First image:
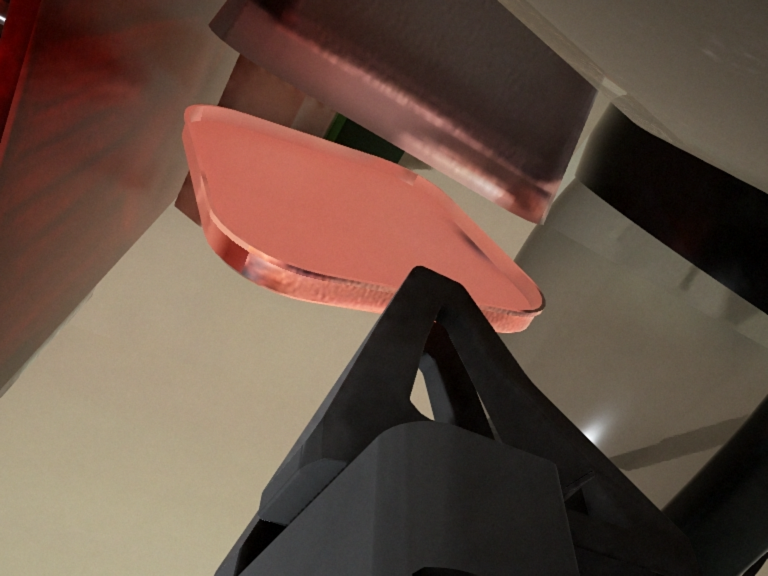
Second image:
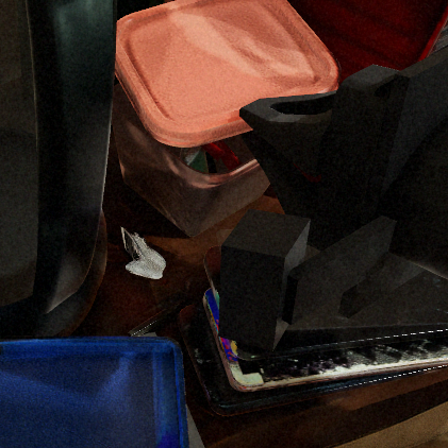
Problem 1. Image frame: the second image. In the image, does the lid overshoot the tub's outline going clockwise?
Yes.

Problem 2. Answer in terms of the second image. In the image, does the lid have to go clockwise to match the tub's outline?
No.

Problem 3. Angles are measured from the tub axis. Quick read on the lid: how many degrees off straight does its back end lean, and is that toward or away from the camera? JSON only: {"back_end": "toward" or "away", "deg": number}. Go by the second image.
{"back_end": "toward", "deg": 4}

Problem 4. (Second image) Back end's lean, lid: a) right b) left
b

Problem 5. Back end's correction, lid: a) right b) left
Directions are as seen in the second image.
a

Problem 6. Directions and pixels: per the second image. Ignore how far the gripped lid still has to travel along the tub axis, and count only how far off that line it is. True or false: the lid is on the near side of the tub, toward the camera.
True

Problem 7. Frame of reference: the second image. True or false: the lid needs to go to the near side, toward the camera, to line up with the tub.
False

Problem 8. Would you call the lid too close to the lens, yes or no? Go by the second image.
Yes

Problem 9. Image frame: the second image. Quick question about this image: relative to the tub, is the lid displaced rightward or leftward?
It's displaced leftward.
